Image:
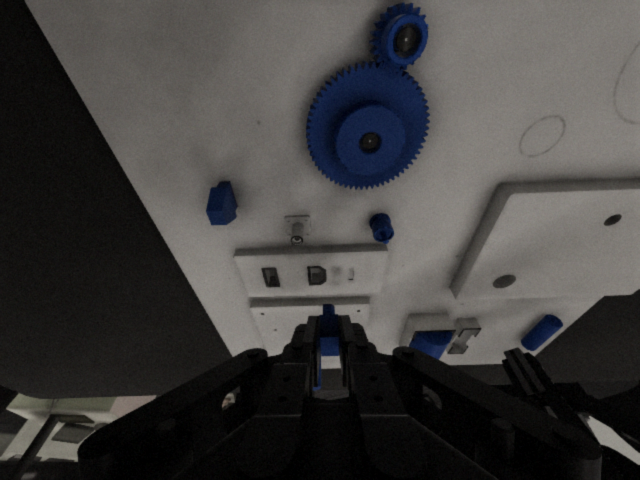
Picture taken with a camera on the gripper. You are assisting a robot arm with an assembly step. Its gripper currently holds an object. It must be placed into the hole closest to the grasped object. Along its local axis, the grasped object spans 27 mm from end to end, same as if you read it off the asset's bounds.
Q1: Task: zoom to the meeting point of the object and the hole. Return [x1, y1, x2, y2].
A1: [270, 240, 410, 380]
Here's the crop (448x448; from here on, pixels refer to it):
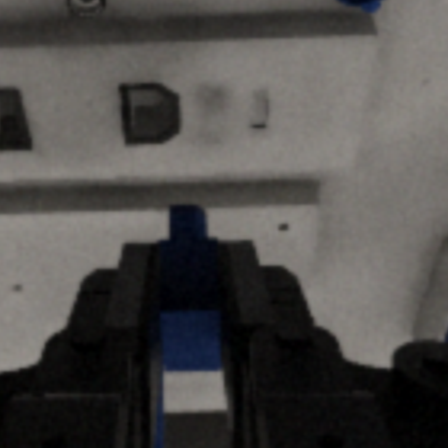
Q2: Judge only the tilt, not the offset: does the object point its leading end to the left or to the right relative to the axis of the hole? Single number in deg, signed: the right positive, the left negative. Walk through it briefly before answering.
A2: Leading end at (189, 229)
20 mm back along its center line: (191, 311)
If it were straight, that would be at (192, 315)
The difference has a component of 1.6 px to the left
At about 4.99 px/mm, that's 1.6 / 4.99 = 0.3 mm
Its back end leans asin(0.3 / 20) = 1° that way, so its leading end points to the right
=> 1
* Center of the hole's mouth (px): (150, 115)
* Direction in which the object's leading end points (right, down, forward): [0.01, -0.59, 0.81]
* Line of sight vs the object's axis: 52°
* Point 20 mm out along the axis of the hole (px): (151, 180)
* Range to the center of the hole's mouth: 20.3 cm
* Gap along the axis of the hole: 33.4 mm
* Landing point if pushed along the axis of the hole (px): (183, 114)
